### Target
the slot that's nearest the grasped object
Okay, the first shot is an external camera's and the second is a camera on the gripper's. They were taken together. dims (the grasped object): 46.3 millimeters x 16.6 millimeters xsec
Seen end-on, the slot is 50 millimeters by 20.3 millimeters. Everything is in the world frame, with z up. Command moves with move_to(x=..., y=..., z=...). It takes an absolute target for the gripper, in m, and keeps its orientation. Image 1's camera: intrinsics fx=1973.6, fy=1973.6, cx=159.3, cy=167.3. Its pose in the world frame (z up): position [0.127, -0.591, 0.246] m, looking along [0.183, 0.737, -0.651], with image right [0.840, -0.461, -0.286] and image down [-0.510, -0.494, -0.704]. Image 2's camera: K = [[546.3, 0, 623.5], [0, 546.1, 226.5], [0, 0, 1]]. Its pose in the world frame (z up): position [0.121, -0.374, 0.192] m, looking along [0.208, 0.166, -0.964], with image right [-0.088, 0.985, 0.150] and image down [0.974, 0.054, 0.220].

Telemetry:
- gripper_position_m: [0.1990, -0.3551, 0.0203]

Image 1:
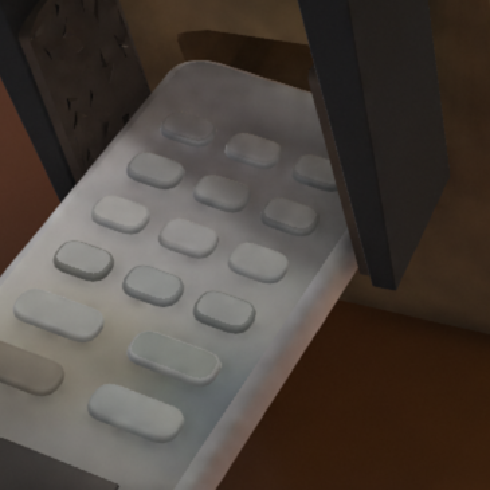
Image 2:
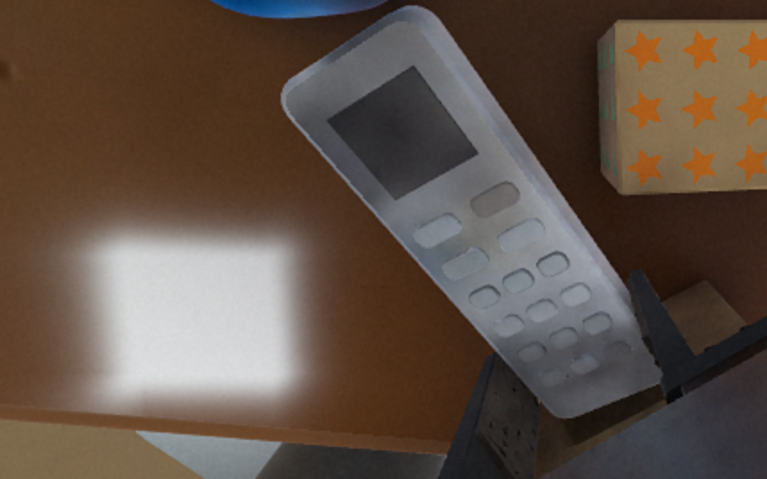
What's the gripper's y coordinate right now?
-0.3551 m
